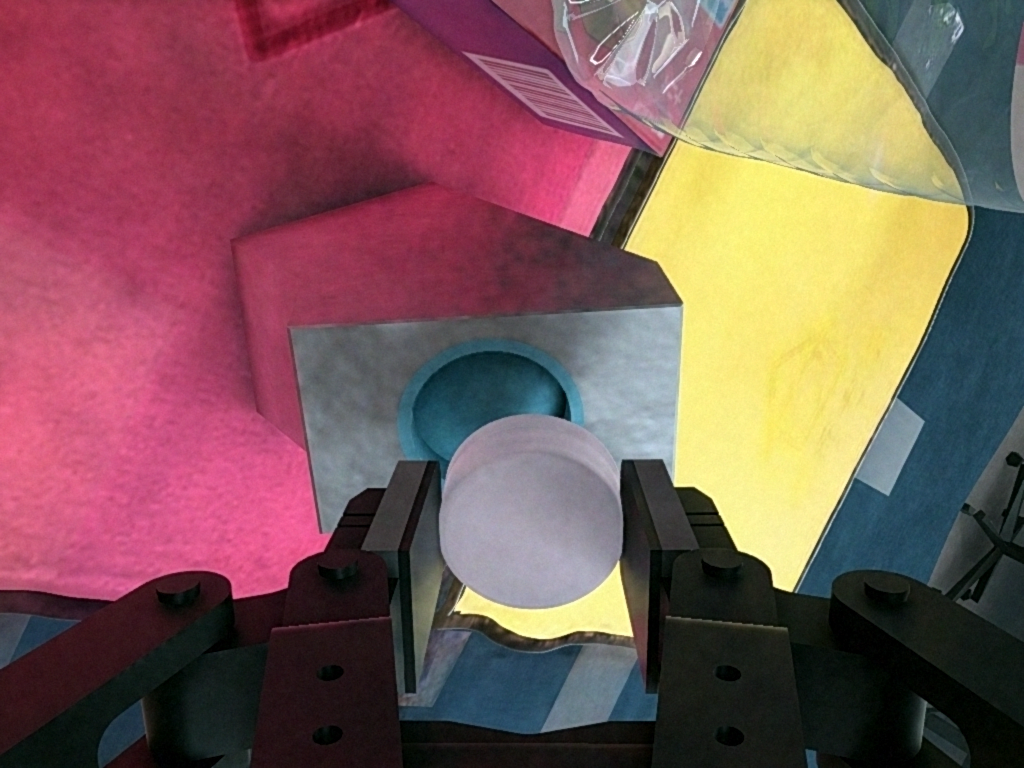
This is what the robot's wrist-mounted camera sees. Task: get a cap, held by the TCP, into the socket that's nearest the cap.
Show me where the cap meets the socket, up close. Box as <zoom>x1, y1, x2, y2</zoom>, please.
<zoom>410, 250, 830, 670</zoom>
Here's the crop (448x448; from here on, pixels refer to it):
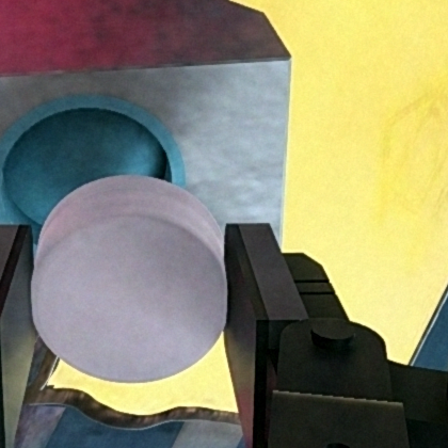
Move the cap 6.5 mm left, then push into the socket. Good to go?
No. Swing the cap's tail end 7° right, pivoting on its leading end. Then make that move, and push it straight in.
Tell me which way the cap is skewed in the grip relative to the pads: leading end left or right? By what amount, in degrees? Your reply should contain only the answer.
Right, 2°
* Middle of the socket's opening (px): x=86, y=185
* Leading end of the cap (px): x=131, y=256
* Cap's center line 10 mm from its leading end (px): x=129, y=290
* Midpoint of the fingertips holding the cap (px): x=128, y=295
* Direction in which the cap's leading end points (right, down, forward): [0.05, -0.45, 0.89]
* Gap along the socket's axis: 26.6 mm
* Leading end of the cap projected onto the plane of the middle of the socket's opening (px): x=119, y=182
